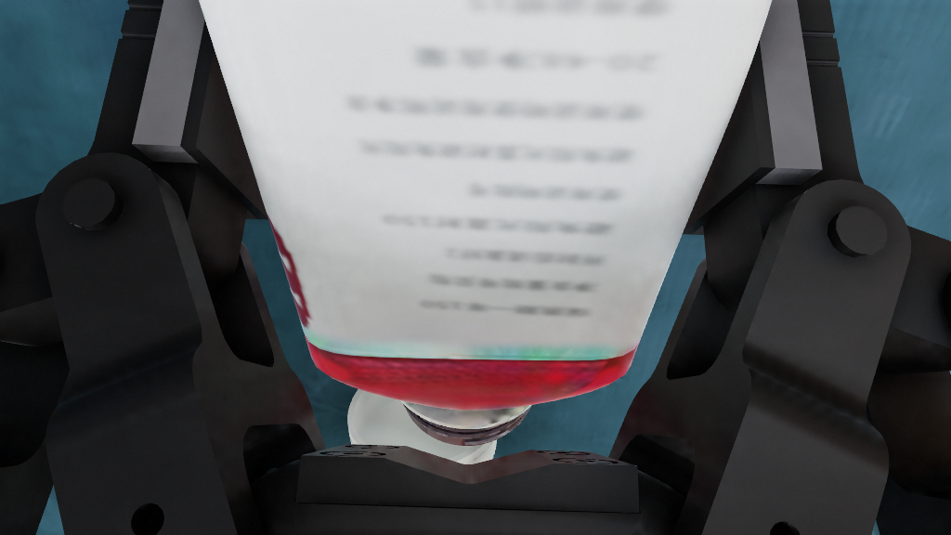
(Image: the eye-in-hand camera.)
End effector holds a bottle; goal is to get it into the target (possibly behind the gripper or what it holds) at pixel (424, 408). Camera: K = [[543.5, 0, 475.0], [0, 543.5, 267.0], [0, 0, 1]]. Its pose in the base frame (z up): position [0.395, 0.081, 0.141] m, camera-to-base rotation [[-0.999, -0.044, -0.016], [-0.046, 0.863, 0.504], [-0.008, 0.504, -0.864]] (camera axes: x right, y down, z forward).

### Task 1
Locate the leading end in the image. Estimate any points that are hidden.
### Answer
(466, 386)
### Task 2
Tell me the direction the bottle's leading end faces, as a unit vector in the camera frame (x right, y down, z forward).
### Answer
[-0.03, 0.71, 0.70]
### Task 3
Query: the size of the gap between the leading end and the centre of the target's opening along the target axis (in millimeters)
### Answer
9.0
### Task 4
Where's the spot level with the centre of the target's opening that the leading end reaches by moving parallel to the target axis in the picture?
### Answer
(465, 410)
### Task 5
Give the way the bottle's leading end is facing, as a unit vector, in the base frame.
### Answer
[-0.01, 0.97, -0.25]
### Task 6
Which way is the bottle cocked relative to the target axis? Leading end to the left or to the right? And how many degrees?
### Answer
1° right
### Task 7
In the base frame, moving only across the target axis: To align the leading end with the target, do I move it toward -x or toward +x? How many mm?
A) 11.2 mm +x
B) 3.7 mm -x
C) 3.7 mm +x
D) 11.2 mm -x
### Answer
A
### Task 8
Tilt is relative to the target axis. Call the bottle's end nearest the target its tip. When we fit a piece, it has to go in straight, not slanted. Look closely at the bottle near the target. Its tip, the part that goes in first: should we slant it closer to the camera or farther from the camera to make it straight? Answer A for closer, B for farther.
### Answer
A
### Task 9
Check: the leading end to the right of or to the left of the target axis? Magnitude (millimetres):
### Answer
11.2 mm right
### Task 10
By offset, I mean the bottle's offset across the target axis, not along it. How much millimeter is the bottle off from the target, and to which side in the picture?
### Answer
11.2 mm to the right
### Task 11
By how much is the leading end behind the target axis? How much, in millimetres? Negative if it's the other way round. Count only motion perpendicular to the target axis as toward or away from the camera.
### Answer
-0.9
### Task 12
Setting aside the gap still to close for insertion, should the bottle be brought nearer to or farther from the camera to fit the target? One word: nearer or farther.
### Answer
farther
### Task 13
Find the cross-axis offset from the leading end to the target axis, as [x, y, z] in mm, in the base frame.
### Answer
[11.2, 0.0, -0.5]
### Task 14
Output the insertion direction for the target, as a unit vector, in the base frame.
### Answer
[0.00, 1.00, -0.01]
